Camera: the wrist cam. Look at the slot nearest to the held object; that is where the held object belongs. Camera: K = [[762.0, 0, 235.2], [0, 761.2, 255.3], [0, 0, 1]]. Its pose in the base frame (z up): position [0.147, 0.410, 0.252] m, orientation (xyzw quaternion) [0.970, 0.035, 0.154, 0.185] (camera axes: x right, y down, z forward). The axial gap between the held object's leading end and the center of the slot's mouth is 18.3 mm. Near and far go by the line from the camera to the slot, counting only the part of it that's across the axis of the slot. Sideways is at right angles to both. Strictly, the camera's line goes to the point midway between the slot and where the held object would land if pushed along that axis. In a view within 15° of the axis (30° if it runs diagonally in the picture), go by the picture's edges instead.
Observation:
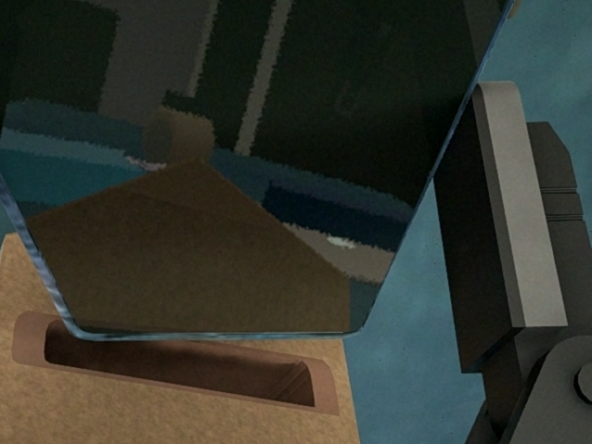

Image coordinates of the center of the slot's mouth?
(187, 361)
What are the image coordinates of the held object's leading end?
(215, 325)
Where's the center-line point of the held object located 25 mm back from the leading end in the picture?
(214, 284)
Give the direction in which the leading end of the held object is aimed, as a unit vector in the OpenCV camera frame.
[-0.02, 0.45, 0.89]
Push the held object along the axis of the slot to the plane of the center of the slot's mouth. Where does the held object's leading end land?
(187, 361)
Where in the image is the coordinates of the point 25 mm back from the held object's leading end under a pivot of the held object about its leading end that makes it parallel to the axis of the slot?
(258, 268)
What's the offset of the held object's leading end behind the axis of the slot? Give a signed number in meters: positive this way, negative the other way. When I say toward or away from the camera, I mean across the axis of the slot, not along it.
+0.0001
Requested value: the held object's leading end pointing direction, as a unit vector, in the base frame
[0.27, -0.73, -0.63]
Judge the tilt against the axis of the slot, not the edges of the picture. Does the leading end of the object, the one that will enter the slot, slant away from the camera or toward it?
away
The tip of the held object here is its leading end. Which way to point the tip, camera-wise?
Toward the camera.
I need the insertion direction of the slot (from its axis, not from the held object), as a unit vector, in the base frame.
[-0.17, -0.84, -0.52]
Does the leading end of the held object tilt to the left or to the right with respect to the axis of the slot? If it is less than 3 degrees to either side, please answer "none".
Right
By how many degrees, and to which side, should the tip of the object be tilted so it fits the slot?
13° to the left
